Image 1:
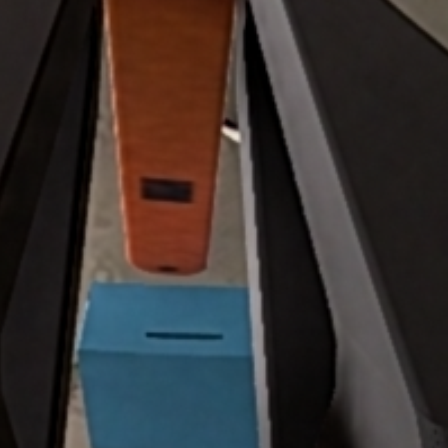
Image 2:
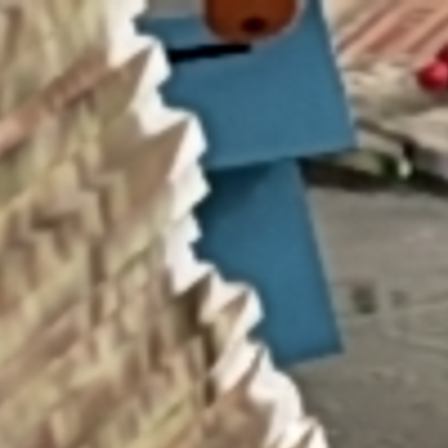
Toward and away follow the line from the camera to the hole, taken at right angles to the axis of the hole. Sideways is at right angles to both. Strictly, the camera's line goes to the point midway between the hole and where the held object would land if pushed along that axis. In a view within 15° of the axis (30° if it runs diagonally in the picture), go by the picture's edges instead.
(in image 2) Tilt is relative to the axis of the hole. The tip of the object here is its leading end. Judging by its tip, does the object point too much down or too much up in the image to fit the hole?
down
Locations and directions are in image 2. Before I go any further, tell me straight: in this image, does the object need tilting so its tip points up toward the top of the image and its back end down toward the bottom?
Yes
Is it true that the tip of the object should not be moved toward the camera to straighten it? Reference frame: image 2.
No
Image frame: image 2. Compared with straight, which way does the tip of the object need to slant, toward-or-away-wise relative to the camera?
Toward the camera
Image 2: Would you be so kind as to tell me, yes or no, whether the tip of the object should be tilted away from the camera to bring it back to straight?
No
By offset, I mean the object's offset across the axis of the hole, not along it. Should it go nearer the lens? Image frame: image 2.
Yes
